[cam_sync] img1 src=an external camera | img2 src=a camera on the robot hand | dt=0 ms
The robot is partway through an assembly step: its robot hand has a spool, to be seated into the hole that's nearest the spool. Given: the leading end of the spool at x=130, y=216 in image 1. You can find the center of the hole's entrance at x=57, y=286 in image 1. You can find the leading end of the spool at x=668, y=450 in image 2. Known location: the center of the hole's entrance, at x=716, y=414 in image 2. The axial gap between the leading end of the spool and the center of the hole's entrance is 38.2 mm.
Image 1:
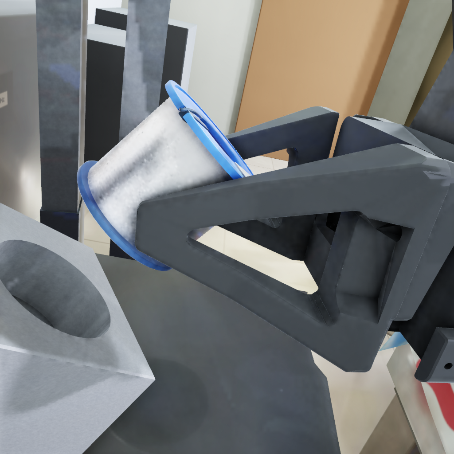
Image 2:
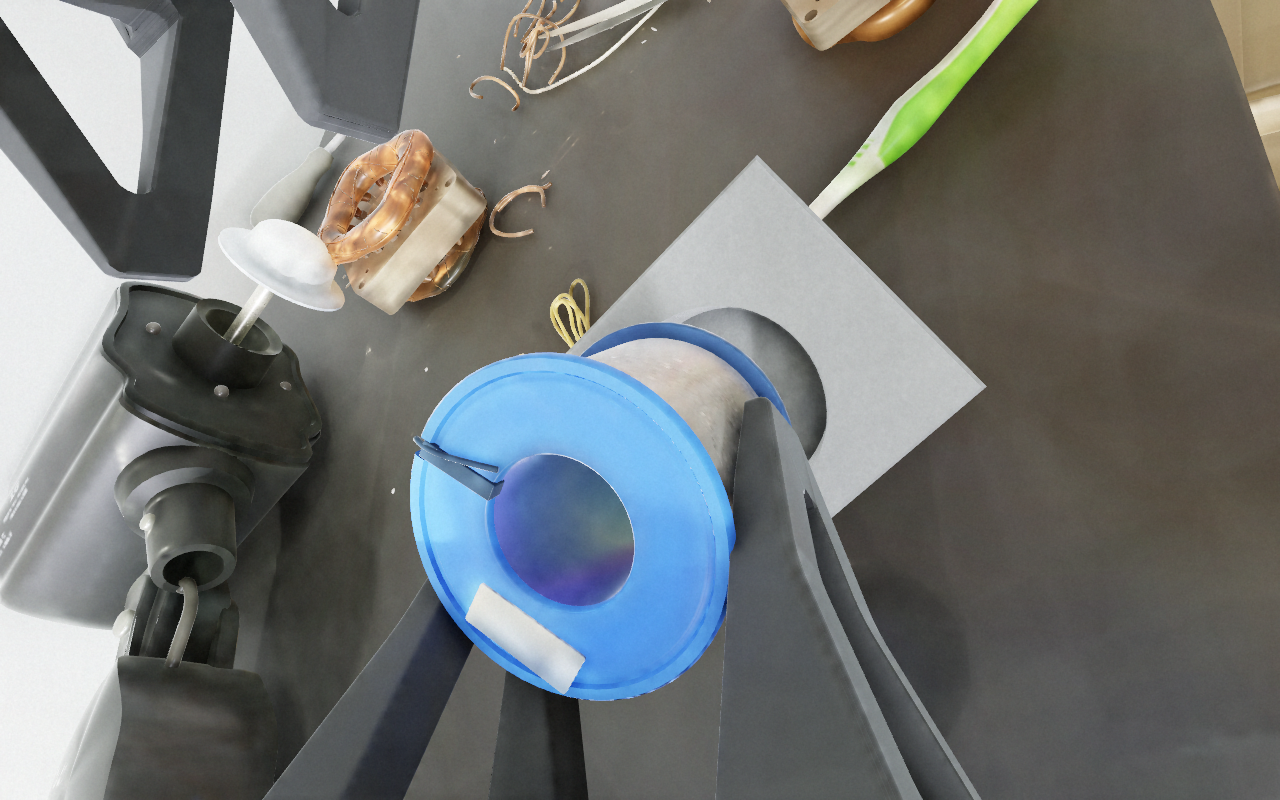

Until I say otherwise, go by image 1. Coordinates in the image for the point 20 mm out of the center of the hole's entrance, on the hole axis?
x=93, y=247
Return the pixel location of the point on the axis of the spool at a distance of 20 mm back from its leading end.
x=172, y=181
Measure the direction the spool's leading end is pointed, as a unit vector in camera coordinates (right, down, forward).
[-0.77, 0.60, 0.21]
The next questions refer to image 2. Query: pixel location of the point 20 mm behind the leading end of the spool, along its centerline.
x=622, y=484
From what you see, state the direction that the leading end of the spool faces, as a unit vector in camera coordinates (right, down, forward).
[0.39, -0.22, 0.89]
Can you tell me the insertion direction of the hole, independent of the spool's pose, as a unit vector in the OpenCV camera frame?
[0.25, -0.10, 0.96]
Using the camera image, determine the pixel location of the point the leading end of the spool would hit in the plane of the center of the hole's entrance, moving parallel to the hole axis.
x=704, y=423
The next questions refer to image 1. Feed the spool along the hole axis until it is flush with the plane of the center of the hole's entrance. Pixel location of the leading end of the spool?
x=58, y=292
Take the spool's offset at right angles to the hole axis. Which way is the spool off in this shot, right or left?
It's off to the right.
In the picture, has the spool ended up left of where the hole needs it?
No
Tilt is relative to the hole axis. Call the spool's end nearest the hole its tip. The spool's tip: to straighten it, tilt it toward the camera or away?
Toward, by 10°.
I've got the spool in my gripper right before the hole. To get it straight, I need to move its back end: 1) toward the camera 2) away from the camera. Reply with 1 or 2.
2
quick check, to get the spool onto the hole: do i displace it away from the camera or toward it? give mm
away from the camera, 3.0 mm
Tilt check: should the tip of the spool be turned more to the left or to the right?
right
